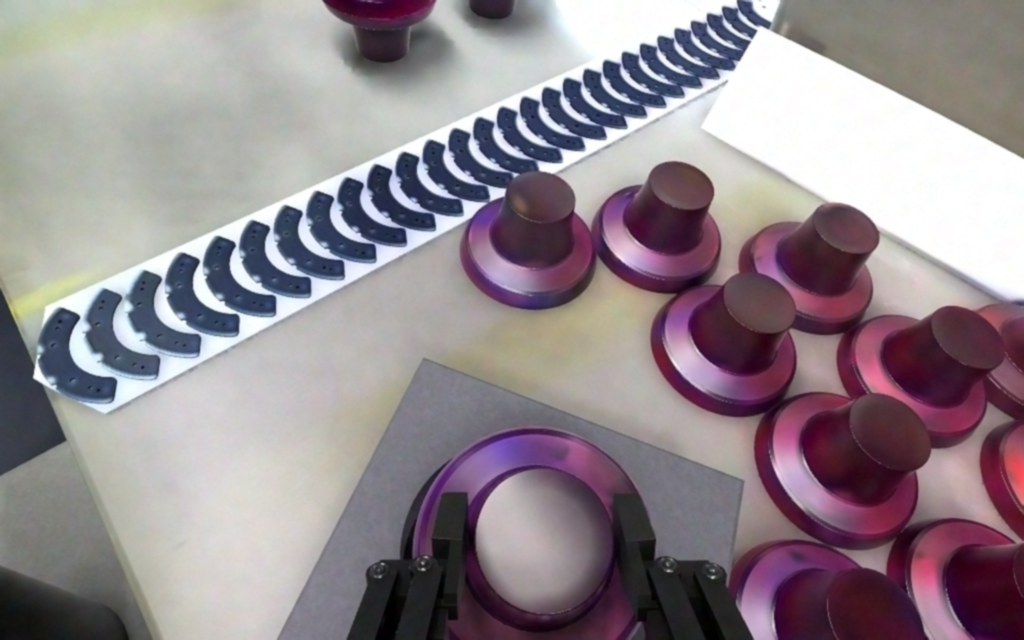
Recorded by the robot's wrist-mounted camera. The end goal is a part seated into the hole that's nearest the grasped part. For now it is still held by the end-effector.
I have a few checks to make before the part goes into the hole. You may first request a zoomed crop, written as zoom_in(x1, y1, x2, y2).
zoom_in(230, 140, 730, 640)
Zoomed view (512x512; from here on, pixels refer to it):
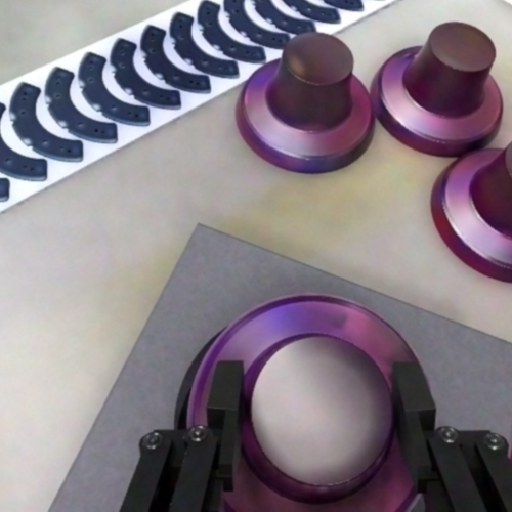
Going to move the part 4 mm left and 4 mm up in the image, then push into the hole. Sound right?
Not yet. Swing the part's tail end 6 degrees right and 10 degrees up in the image, pivoting on its bottom. Then make that move, and guide it straight in.
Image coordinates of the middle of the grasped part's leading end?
(312, 416)
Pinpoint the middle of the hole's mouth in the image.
(291, 418)
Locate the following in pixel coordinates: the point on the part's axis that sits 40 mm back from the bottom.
(320, 409)
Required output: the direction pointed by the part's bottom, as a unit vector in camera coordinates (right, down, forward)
[-0.02, 0.38, 0.92]
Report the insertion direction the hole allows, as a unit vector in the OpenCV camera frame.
[-0.12, 0.54, 0.84]
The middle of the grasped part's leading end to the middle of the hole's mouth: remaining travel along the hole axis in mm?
Unclear when looking along the axis: probably 16 to 41 mm. A side view would settle it.
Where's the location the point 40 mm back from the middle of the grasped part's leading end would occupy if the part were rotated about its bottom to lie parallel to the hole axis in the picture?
(334, 381)
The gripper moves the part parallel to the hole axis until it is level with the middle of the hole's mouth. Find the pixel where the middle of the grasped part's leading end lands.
(303, 430)
